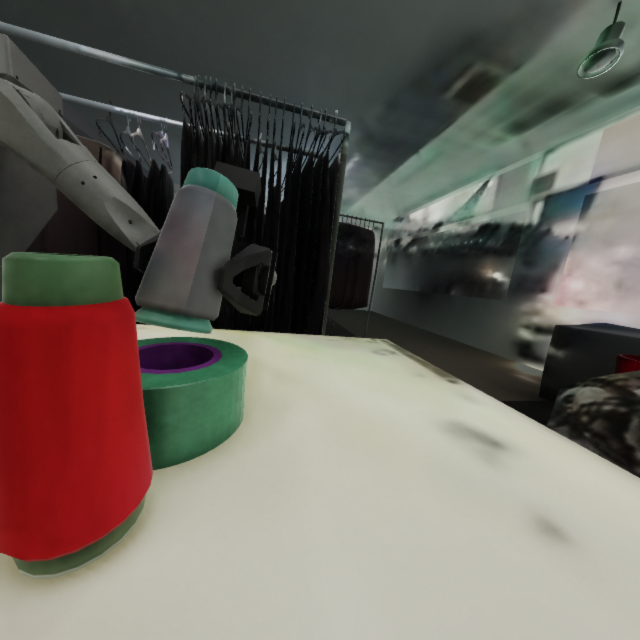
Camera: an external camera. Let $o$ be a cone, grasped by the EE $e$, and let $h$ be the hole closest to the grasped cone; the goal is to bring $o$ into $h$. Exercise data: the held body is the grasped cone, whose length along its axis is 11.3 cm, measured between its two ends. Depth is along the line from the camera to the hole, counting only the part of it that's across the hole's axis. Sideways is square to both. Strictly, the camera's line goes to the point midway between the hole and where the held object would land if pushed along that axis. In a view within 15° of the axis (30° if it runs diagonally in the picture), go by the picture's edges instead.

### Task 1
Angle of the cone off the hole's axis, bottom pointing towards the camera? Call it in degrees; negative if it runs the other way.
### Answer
10

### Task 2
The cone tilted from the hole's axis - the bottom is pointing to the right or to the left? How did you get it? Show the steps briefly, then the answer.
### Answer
Bottom at (174, 327)
50 mm back along its center line: (191, 260)
If it were straight, that would be at (175, 254)
The difference has a component of 17.5 px to the right
At about 1.67 px/mm, that's 17.5 / 1.67 = 10.5 mm
Its upper end leans asin(10.5 / 50) = 12° that way, so its bottom points to the left
Answer: left
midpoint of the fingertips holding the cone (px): (179, 268)
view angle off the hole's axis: 71°
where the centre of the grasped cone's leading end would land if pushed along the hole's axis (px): (174, 355)
